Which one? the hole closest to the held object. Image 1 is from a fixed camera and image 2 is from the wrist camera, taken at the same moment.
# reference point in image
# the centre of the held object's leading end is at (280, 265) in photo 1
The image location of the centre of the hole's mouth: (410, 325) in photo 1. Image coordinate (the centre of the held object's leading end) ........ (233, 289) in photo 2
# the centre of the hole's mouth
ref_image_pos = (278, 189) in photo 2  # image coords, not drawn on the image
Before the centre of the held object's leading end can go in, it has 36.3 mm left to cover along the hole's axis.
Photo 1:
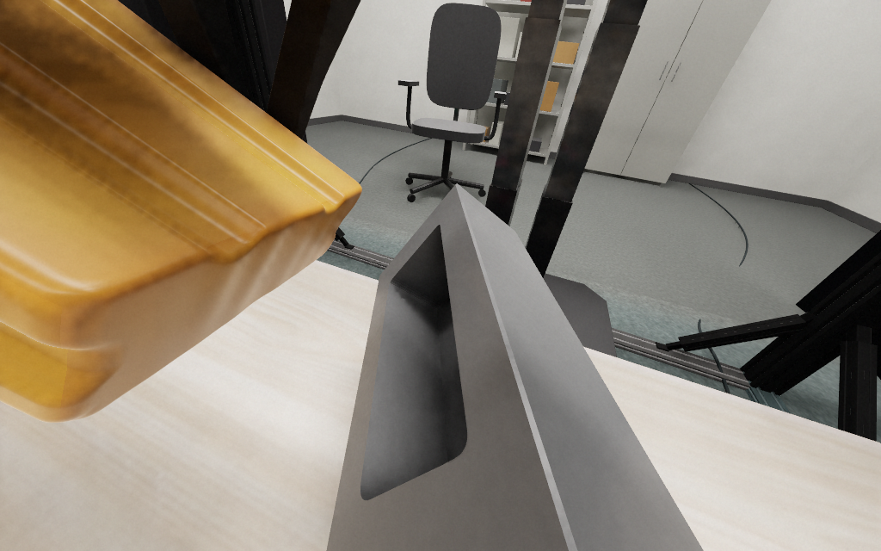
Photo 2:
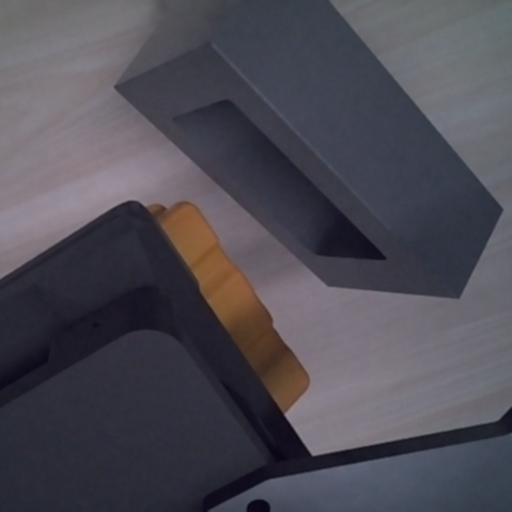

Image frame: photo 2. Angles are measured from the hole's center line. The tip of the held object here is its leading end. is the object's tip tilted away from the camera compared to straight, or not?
yes
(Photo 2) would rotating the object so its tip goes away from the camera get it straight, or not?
no
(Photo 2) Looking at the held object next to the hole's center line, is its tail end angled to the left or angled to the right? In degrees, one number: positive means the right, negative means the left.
-15.1
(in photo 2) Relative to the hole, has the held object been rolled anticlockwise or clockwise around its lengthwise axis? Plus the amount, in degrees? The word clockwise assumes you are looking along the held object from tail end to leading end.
anticlockwise, 1.3°
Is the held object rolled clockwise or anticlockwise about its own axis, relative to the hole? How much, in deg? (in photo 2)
anticlockwise, 1.3°
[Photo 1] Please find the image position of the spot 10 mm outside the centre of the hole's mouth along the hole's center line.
(380, 310)
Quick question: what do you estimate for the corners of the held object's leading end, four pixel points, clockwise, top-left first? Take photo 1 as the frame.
(82, 310), (368, 189), (330, 254), (74, 443)
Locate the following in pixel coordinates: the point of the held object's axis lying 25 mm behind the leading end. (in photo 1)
(172, 194)
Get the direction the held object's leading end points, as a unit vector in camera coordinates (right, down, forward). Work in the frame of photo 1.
[0.80, 0.58, 0.16]
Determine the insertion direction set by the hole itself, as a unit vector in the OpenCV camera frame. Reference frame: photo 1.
[0.77, 0.48, 0.41]
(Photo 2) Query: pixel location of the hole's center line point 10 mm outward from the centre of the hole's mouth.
(263, 213)
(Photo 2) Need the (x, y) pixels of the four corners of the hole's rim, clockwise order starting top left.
(167, 117), (229, 98), (389, 260), (316, 257)
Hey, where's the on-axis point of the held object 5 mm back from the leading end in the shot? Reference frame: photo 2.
(222, 300)
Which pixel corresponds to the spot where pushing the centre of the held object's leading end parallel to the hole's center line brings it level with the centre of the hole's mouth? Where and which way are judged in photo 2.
(289, 195)
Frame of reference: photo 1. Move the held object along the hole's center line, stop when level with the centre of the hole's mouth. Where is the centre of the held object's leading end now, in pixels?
(414, 331)
